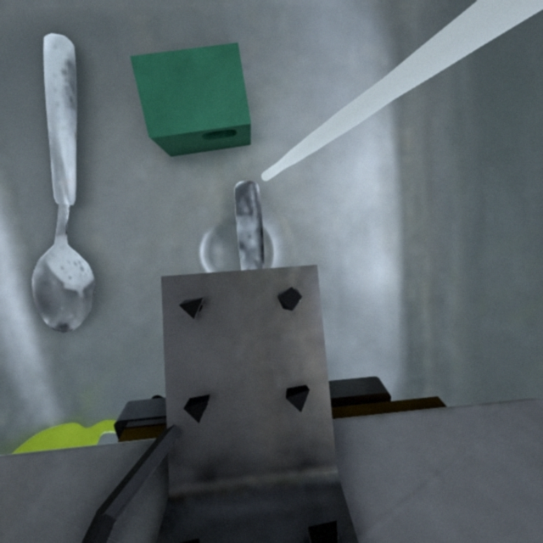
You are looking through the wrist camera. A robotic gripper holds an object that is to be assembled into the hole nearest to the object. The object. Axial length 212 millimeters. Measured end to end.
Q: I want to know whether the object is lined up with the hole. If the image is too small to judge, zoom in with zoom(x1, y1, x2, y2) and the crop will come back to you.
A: zoom(140, 80, 330, 270)
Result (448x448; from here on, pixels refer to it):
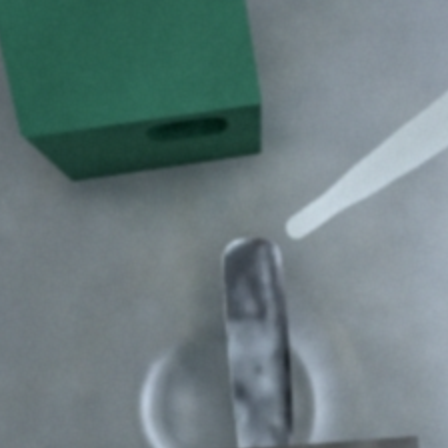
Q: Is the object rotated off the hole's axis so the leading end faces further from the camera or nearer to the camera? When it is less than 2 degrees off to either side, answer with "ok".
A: Further
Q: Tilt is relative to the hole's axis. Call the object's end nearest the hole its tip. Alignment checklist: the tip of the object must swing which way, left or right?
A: left
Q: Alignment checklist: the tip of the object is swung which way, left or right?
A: right
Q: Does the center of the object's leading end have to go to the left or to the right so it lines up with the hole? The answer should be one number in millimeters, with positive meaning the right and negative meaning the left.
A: -11.2
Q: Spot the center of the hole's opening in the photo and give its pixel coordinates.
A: (187, 129)
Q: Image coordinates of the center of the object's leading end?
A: (250, 241)
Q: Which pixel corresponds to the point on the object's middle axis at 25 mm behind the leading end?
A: (257, 334)
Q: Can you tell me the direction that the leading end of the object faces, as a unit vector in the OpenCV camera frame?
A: [-0.07, -1.00, -0.01]
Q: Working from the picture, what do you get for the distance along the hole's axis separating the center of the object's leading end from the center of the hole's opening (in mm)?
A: 29.5
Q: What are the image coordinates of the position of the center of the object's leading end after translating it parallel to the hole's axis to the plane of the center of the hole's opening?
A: (230, 123)
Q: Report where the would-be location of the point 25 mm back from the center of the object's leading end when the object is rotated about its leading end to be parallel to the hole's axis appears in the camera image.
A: (267, 334)
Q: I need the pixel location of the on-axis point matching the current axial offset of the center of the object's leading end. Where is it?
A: (209, 247)
